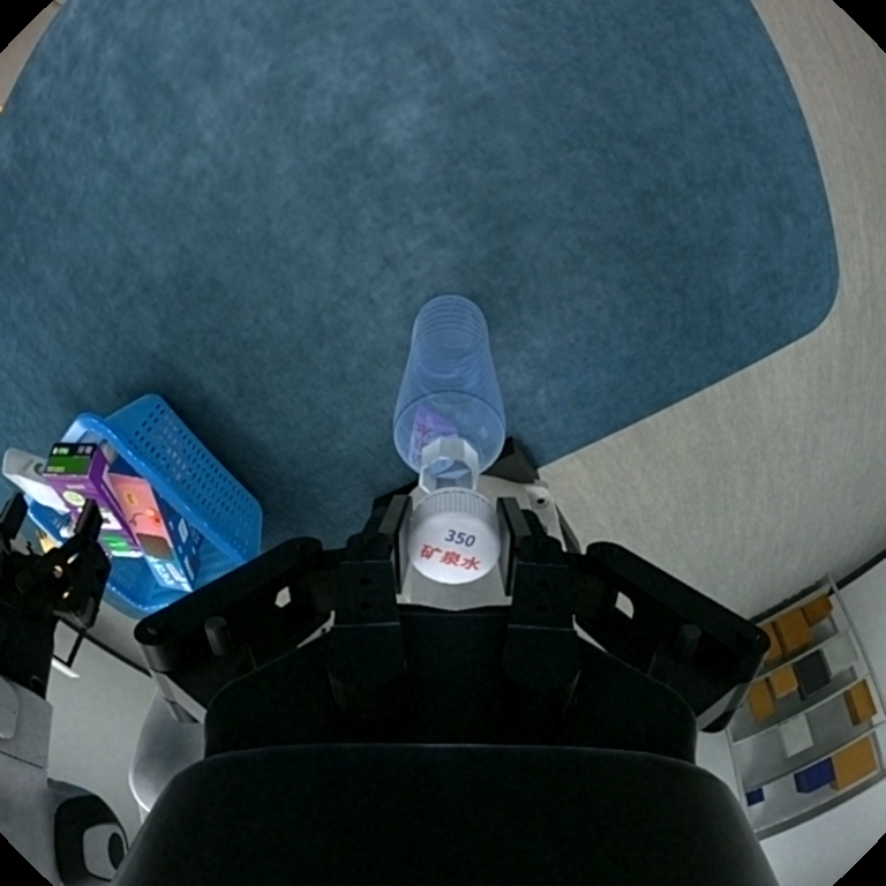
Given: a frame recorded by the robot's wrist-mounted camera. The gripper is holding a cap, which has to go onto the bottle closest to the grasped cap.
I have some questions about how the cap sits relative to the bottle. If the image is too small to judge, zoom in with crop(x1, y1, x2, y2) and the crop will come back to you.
crop(370, 380, 580, 590)
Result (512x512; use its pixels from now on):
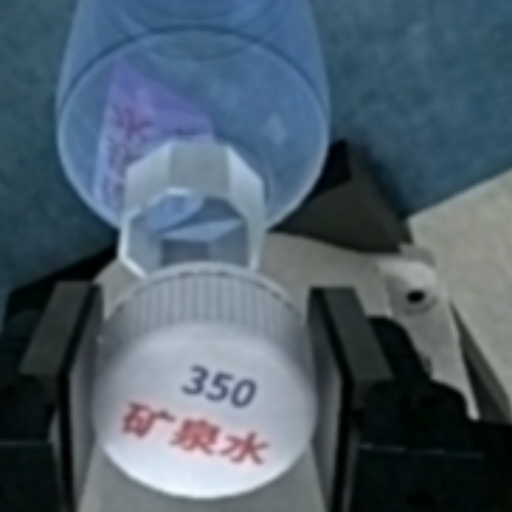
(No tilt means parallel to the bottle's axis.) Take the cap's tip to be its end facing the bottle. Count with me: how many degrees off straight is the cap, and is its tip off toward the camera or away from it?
14 degrees, away from the camera.
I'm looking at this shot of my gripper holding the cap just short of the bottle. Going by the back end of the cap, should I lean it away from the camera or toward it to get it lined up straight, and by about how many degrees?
Away from the camera, 14°
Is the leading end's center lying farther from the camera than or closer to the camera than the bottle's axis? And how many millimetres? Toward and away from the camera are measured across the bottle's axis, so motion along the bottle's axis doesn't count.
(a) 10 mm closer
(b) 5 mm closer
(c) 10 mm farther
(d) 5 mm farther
b
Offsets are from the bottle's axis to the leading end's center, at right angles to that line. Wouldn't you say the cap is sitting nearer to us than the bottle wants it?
Yes
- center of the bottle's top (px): [191, 243]
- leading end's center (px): [204, 351]
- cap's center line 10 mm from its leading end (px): [204, 390]
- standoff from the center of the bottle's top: 30 mm
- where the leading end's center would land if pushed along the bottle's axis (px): [204, 222]
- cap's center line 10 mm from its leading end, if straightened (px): [204, 402]
